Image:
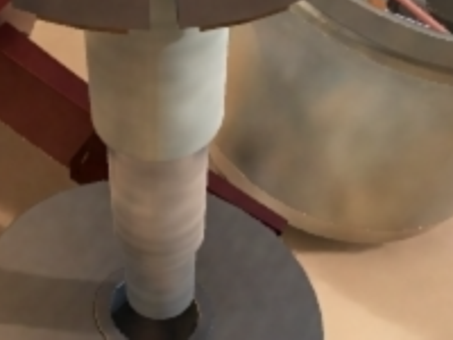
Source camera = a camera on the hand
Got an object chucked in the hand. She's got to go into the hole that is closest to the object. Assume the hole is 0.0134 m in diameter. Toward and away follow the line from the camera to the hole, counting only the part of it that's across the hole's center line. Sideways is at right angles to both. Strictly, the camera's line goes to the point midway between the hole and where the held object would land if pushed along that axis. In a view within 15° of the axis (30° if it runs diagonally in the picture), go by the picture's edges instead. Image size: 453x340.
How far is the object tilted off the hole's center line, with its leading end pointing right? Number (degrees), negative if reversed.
11
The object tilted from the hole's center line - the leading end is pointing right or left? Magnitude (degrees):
right, 11°
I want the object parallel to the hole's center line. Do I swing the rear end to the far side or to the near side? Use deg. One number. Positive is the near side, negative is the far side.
-5
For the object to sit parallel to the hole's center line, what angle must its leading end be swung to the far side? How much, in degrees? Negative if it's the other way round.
-5
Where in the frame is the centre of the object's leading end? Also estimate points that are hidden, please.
[160, 294]
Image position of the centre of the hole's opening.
[154, 310]
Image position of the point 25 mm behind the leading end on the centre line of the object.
[158, 207]
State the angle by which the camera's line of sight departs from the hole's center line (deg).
30°
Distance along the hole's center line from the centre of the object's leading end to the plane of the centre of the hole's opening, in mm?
5.7 mm
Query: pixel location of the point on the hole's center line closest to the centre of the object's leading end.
[162, 294]
